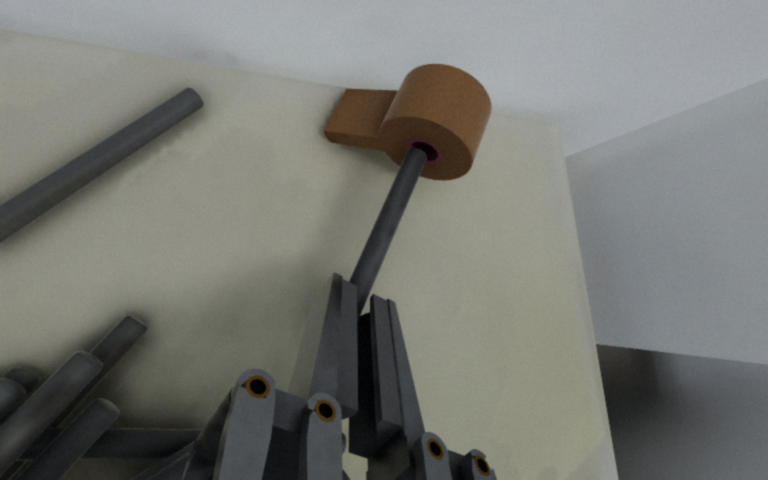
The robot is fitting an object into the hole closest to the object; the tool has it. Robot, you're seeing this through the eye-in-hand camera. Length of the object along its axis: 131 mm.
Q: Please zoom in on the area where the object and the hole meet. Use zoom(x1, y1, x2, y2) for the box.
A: zoom(360, 100, 460, 200)
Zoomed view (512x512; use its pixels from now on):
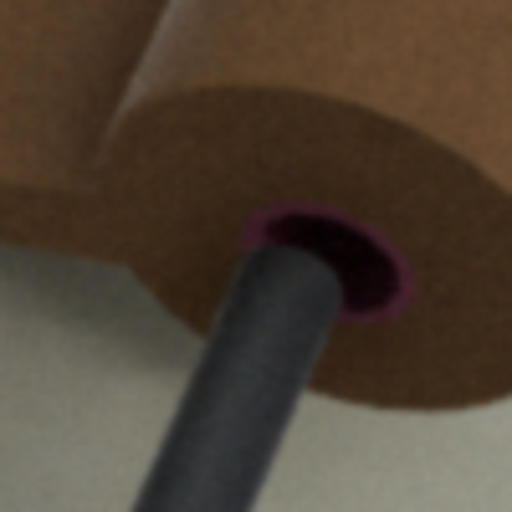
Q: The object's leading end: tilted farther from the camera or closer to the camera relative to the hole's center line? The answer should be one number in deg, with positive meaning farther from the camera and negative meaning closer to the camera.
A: -2
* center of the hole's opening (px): [327, 264]
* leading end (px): [295, 270]
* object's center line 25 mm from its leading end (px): [205, 478]
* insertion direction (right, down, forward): [0.37, -0.87, 0.32]
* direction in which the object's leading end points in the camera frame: [0.38, -0.88, 0.28]
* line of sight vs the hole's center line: 57 degrees
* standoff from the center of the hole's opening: 0.19 cm
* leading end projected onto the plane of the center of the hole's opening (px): [302, 255]
